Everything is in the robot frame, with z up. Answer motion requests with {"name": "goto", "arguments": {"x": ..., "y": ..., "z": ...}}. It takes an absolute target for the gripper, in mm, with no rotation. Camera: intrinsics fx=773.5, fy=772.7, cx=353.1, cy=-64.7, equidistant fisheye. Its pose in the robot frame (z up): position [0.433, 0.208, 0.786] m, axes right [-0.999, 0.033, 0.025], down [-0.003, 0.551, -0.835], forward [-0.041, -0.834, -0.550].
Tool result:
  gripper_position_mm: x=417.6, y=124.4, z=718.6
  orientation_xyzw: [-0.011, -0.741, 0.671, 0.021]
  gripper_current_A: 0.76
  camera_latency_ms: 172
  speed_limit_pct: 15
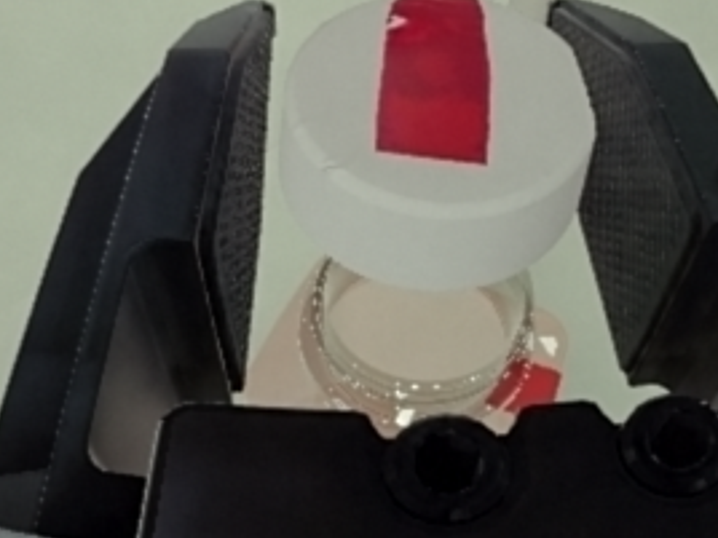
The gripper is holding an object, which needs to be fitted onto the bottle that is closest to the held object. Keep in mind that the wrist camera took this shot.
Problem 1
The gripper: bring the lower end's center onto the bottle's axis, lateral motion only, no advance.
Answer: {"name": "goto", "arguments": {"x": 415.9, "y": 126.5, "z": 718.6}}

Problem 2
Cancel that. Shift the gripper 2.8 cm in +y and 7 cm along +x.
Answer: {"name": "goto", "arguments": {"x": 487.6, "y": 152.4, "z": 718.6}}
